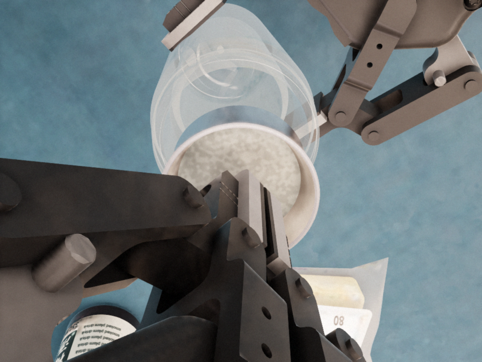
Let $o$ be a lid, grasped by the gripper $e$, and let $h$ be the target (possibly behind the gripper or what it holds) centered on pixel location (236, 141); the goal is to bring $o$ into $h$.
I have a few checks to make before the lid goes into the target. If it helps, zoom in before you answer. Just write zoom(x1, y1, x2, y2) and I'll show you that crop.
zoom(120, 0, 420, 300)
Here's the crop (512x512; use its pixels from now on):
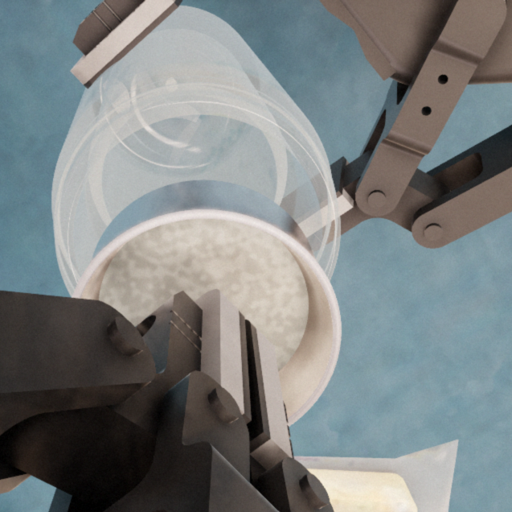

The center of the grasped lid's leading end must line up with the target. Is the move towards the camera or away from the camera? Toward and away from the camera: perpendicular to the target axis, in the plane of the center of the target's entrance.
towards

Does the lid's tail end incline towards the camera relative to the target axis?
no

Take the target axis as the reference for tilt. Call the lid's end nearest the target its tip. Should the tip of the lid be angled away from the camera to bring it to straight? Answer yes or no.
yes

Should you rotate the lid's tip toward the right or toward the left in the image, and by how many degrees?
Toward the left, 3.9°

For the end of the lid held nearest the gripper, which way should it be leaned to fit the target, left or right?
right
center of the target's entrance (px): [198, 241]
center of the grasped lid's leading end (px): [203, 289]
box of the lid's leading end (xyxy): [88, 179, 318, 388]
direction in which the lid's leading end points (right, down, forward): [-0.01, -0.45, 0.89]
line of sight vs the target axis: 19.1°
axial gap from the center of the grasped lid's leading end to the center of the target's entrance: 10.3 mm
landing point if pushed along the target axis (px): [200, 272]
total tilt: 4.9°
